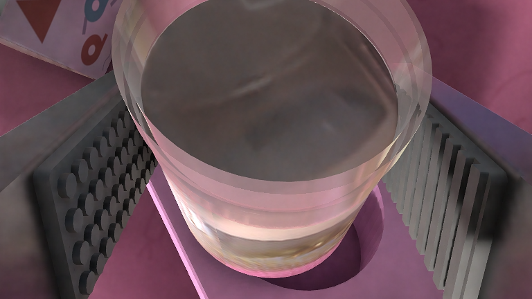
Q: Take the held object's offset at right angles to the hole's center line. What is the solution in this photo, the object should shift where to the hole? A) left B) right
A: B
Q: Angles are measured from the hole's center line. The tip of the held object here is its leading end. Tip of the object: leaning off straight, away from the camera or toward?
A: Away
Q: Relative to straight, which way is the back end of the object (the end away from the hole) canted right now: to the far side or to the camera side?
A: Camera side
